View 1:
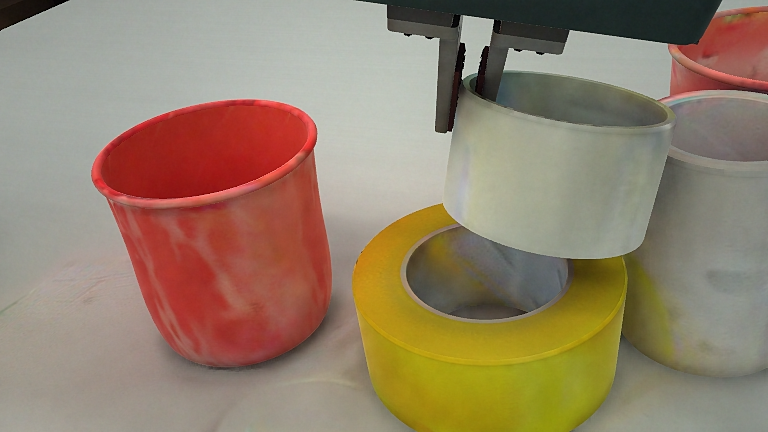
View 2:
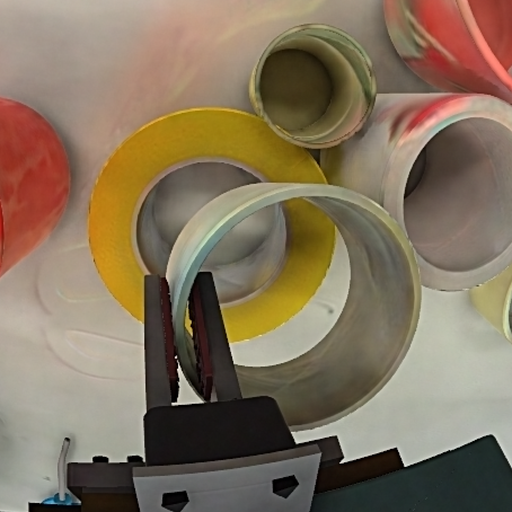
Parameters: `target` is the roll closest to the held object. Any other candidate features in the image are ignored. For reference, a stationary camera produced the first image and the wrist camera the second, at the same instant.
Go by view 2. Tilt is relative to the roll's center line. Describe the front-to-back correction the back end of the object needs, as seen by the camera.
Leaning away from the camera
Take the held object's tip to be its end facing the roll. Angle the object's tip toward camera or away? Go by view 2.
toward
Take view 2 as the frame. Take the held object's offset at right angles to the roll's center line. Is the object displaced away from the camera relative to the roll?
Yes
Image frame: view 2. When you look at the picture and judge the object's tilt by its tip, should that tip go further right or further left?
The tip should go further right.
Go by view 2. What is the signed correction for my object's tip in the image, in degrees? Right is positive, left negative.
11°
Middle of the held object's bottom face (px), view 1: [541, 212]
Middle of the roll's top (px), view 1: [485, 266]
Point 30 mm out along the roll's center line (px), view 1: [483, 216]
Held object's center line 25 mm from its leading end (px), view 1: [552, 160]
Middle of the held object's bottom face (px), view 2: [267, 283]
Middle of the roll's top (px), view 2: [210, 237]
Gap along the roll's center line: 38.3 mm
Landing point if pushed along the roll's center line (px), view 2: [261, 253]
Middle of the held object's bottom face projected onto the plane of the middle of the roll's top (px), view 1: [540, 279]
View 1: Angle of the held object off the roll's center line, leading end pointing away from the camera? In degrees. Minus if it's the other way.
-10
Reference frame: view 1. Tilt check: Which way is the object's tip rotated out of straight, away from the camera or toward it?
The tip is rotated 10° toward the camera.
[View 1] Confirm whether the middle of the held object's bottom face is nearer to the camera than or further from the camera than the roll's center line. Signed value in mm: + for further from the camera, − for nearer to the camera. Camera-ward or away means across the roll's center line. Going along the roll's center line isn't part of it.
-10.5
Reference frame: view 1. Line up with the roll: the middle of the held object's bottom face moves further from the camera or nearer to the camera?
Further
